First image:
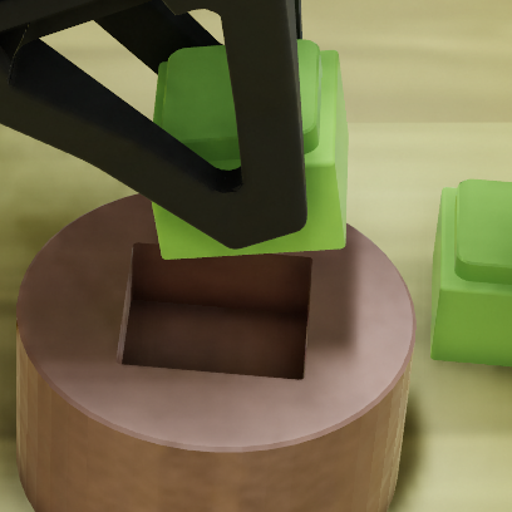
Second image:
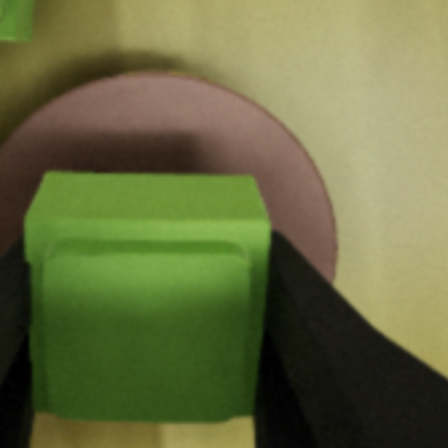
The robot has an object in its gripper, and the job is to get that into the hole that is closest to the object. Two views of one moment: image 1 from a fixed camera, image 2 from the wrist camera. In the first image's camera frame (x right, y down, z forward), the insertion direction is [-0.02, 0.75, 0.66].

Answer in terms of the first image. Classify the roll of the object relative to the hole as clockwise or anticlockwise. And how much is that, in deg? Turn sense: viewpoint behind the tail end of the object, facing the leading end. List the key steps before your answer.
Across its leading end, its midline runs from [167, 201] to [347, 190]
Matched to the hole, that would run from [167, 200] to [347, 191]
So it's rolled about 1° anticlockwise
=> 1 degree anticlockwise

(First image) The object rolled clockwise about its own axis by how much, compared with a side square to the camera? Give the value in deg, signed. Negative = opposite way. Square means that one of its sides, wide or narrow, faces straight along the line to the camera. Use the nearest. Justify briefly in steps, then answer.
Across its leading end, its midline runs from [167, 201] to [347, 190]
Square to the camera, that would run from [167, 209] to [346, 182]
So it's rolled about 8° clockwise
=> +8

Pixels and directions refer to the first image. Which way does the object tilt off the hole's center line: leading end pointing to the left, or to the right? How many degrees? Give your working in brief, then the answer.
Leading end at [256, 195]
10 mm back along its center line: [250, 151]
If it were straight, that would be at [260, 151]
The difference has a component of 10.1 px to the left
At about 5.77 px/mm, that's 10.1 / 5.77 = 1.8 mm
Its tail end leans asin(1.8 / 10) = 10° that way, so its leading end points to the right
=> 10 degrees right

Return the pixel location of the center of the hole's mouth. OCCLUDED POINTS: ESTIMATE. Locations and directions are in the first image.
[216, 309]

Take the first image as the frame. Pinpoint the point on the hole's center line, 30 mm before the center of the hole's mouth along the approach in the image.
[225, 181]

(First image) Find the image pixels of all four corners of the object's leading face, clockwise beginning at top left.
[173, 145], [348, 133], [345, 249], [161, 261]

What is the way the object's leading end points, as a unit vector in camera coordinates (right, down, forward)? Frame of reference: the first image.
[0.15, 0.74, 0.65]

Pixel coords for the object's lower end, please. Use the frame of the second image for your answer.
[148, 267]

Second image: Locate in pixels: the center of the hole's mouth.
[152, 258]

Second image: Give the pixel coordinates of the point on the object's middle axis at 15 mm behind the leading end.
[146, 313]

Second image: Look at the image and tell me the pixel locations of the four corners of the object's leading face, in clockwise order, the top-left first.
[45, 170], [254, 174], [243, 351], [50, 347]

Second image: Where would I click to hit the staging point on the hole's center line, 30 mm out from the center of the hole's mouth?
[147, 306]

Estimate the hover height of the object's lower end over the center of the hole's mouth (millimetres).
27.2

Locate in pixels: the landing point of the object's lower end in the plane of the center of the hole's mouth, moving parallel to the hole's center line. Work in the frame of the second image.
[152, 230]

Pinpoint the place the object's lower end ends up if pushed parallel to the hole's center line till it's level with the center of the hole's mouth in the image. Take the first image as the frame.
[248, 311]
